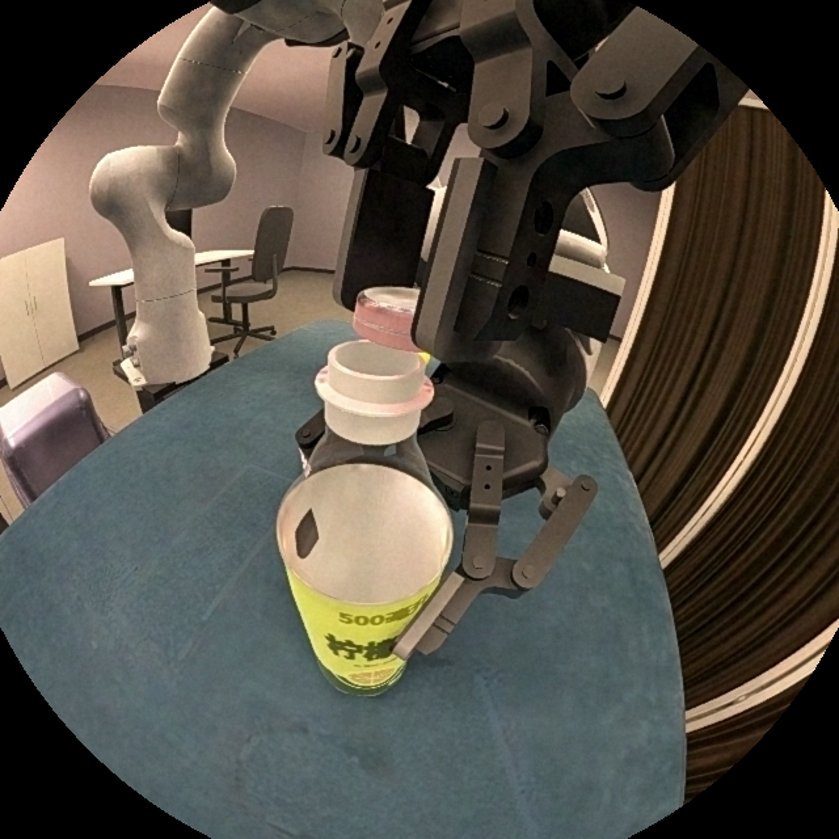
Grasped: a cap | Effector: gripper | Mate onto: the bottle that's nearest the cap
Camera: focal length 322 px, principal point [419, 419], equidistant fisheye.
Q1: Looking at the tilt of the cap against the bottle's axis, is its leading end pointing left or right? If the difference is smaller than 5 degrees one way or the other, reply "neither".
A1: neither
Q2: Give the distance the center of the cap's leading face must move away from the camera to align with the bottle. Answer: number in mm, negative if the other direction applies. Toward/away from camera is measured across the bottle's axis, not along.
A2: -1
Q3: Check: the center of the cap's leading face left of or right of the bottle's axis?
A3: right
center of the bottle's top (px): [377, 356]
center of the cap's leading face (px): [410, 331]
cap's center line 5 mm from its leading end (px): [413, 311]
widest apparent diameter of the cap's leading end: 115 px
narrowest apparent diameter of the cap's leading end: 36 px
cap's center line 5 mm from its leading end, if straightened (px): [413, 311]
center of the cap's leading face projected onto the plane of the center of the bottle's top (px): [406, 358]
